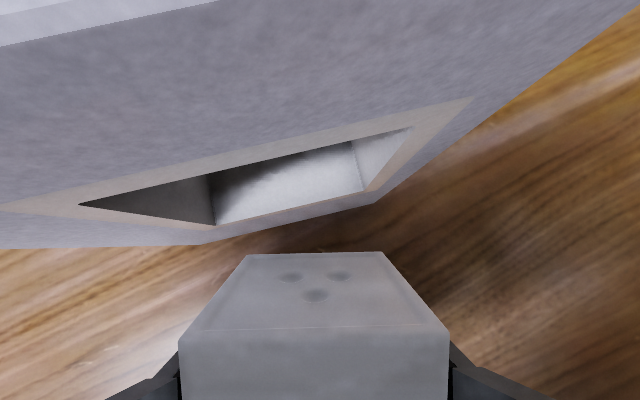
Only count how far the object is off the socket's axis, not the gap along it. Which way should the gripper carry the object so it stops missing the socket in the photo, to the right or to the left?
It should carry it to the left.
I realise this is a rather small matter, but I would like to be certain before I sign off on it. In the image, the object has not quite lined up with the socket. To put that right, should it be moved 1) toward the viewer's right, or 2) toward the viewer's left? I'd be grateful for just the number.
2
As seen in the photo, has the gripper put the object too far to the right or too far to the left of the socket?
It has put it too far to the right.
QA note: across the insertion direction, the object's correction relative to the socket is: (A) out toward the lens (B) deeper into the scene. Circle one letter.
A
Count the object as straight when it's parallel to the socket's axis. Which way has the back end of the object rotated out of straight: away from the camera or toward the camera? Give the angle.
Away from the camera, 17°
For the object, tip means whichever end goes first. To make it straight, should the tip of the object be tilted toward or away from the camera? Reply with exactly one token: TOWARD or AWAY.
AWAY
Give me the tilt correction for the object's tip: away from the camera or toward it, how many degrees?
Away from the camera, 17°
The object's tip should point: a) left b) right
a
